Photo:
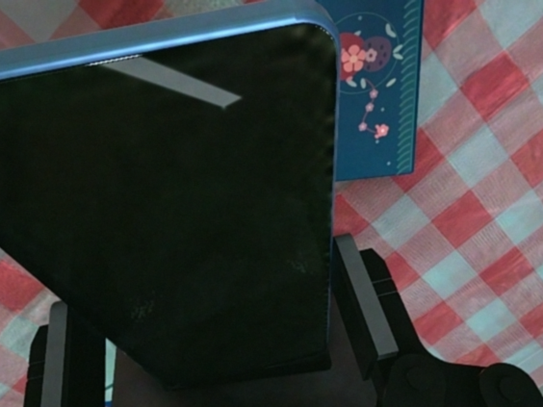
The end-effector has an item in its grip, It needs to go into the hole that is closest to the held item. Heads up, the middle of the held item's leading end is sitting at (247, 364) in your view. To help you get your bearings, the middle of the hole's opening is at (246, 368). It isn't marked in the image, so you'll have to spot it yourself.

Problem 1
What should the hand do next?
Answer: Swing the item's tail end 4 degrees right, pivoting on its leading end. Twist it 5 degrees clockwise, as seen from its tail end. Then slide it straight in.
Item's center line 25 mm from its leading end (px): (238, 346)
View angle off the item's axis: 18 degrees
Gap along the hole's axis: 4.3 mm
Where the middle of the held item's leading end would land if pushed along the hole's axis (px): (248, 367)
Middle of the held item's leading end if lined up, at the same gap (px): (245, 365)
